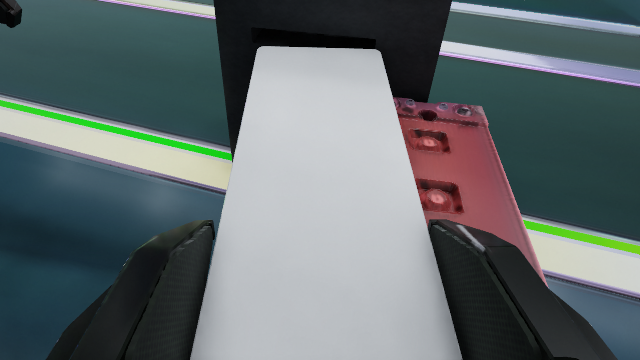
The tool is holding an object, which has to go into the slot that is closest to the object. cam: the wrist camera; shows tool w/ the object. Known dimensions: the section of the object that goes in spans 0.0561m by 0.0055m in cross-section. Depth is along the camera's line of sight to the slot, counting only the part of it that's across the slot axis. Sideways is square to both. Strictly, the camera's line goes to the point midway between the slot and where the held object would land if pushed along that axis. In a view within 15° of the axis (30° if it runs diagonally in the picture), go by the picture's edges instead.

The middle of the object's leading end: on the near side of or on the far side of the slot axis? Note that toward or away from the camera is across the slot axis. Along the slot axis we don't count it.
Far side
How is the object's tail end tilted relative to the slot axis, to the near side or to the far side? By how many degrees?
Far side, 1°
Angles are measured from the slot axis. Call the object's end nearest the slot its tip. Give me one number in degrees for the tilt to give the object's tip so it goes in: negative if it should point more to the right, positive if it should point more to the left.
-10°
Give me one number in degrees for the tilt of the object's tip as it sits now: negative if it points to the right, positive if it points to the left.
+10°
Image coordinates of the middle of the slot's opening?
(312, 41)
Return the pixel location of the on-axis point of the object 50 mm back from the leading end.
(320, 114)
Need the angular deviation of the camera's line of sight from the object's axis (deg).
26°
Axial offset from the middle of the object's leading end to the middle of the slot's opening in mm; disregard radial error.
6.0 mm
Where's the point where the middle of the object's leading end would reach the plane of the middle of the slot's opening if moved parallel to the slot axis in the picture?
(320, 47)
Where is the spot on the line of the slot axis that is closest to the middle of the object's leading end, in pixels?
(310, 46)
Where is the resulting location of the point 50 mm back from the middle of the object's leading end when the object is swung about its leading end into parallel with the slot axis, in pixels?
(300, 104)
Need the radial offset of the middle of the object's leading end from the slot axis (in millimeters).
4.7 mm
